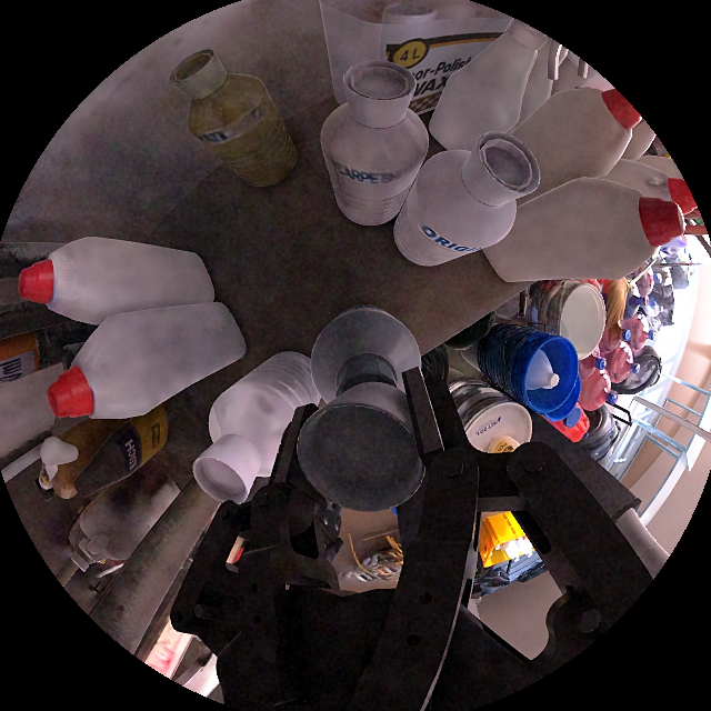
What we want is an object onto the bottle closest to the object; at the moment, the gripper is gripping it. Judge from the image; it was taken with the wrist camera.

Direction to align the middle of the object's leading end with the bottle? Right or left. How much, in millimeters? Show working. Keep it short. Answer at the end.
Leading end at (375, 423), bottle at (368, 401)
Gap along the axis ≈ 23.4 mm
Pushed straight on, it lands at (373, 402)
Its miss has a component of 4.9 px right
Scale that way ≈ 1.96 px/mm
Offset = 4.9 / 1.96 = 2.5 mm
Answer: left, 2.5 mm

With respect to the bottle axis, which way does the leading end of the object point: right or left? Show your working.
Leading end at (375, 423)
30 mm back along its center line: (359, 460)
If it were straight, that would be at (379, 466)
The difference has a component of 19.9 px left
At about 3.09 px/mm, that's 19.9 / 3.09 = 6.4 mm
Its tail end leans asin(6.4 / 30) = 12° that way, so its leading end points right
Answer: right

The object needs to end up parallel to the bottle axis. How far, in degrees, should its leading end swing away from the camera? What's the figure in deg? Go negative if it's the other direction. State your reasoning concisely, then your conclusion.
Leading end at (375, 423)
30 mm back along its center line: (359, 460)
If it were straight, that would be at (379, 466)
The difference has a component of 6.7 px towards the camera
At about 2.38 px/mm, that's 6.7 / 2.38 = 2.8 mm
Its tail end leans asin(2.8 / 30) = 5° that way, so its leading end points away from the camera
Answer: -5

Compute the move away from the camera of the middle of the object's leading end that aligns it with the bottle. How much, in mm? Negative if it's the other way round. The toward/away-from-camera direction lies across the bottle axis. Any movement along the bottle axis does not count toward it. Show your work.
Leading end at (375, 423), bottle at (368, 401)
Gap along the axis ≈ 23.4 mm
Pushed straight on, it lands at (373, 402)
Its miss has a component of 0.8 px away from the camera
Scale that way ≈ 1.78 px/mm
Offset = 0.8 / 1.78 = 0.4 mm
Answer: -0.4
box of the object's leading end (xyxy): [333, 381, 420, 461]
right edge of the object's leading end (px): (420, 423)
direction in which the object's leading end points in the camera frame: [0.24, -0.15, 0.96]
